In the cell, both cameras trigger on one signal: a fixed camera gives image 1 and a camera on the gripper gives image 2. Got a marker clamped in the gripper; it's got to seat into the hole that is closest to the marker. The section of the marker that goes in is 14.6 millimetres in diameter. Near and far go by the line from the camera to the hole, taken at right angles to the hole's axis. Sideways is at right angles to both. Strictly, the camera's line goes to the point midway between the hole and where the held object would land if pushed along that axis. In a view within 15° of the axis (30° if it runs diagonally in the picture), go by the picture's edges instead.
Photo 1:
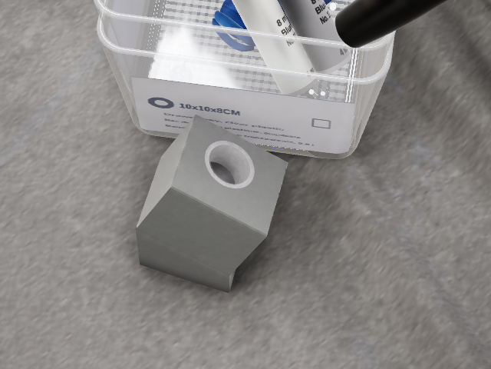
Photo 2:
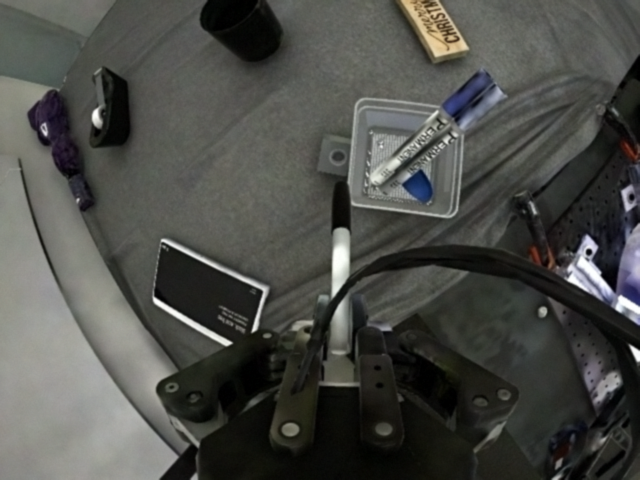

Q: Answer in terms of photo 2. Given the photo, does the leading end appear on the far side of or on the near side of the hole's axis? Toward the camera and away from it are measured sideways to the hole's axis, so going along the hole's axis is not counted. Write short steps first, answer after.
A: Photo 2: leading end at [341, 186], hole at [338, 157]
Photo 1: leading end at [347, 31], hole at [229, 164]
Let g be the gap along the axis, d the offset away from photo 2's camera, and s the offset to the right in photo 2
s ≈ 2.9 mm
In photo 2 it looks 23.9 mm out along the axis: 0.27 g + 0.96 d - 0.02 s = 23.9
In photo 1 it looks 56.1 mm out along the axis: 0.66 g + 0.38 d + 0.65 s = 56.1
Solving: g = 80.9 mm, d = 2.2 mm
Final answer: Far side
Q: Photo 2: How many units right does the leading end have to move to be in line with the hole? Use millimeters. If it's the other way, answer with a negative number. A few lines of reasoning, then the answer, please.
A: Leading end at [341, 186], hole at [338, 157]
Gap along the axis ≈ 80.6 mm
Pushed straight in, it lands at [340, 159]
Its miss has a component of 2.7 px right
Scale that way ≈ 0.92 px/mm
Offset = 2.7 / 0.92 = 2.9 mm
Final answer: -2.9
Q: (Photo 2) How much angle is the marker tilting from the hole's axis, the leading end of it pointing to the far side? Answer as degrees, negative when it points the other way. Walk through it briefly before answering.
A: Leading end at [341, 186]
50 mm back along its center line: [341, 231]
If it were straight, that would be at [342, 213]
The difference has a component of 19.4 px to the far side
At about 1.27 px/mm, that's 19.4 / 1.27 = 15.3 mm
Its tail end leans asin(15.3 / 50) = 18° that way, so its leading end points to the near side
Final answer: -18
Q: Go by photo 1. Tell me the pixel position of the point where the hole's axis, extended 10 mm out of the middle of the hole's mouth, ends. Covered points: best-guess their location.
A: [242, 149]
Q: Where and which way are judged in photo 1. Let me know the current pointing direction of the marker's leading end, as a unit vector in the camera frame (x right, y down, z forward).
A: [-0.69, 0.38, 0.62]
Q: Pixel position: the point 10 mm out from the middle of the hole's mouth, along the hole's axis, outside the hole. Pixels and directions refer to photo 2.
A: [338, 159]
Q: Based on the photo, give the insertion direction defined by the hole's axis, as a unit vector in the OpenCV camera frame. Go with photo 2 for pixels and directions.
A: [0.06, -0.53, 0.84]
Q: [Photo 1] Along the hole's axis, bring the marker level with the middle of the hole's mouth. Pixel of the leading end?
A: [235, 159]
